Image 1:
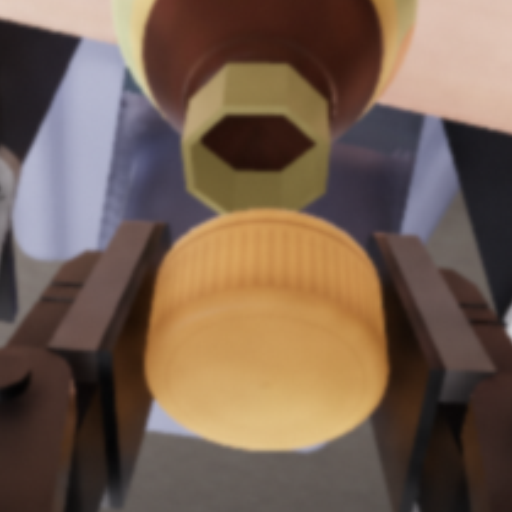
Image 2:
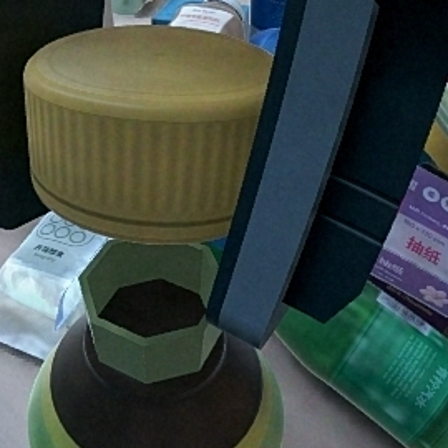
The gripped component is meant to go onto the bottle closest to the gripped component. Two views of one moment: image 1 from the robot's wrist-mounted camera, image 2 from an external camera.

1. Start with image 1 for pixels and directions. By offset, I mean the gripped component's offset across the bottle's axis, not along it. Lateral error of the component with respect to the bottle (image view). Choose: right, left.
Right
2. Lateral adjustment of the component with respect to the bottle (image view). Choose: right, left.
Left
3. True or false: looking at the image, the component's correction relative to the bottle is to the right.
False
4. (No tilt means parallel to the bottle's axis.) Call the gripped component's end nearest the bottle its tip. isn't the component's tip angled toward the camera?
no
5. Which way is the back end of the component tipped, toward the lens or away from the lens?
Toward the lens
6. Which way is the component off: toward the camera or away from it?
Away from the camera, 2 mm.
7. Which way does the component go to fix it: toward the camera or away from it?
Toward the camera, 2 mm.
